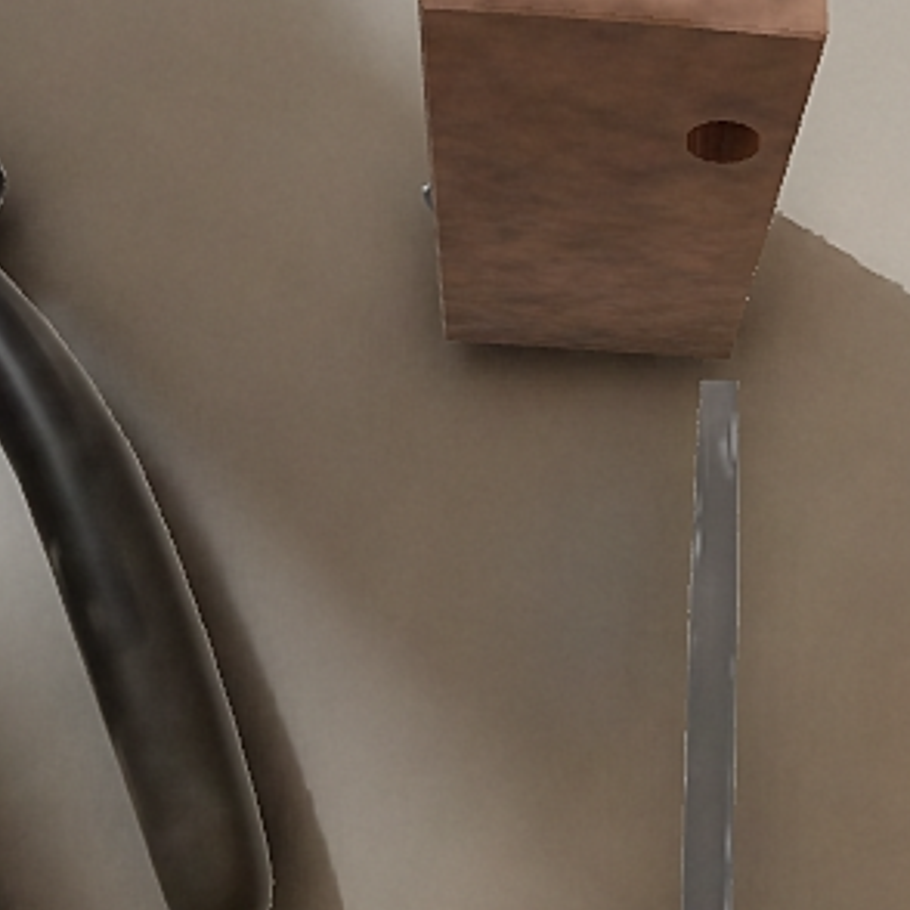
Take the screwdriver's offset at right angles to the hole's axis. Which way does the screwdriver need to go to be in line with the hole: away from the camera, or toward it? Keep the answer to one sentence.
It needs to go toward the camera.
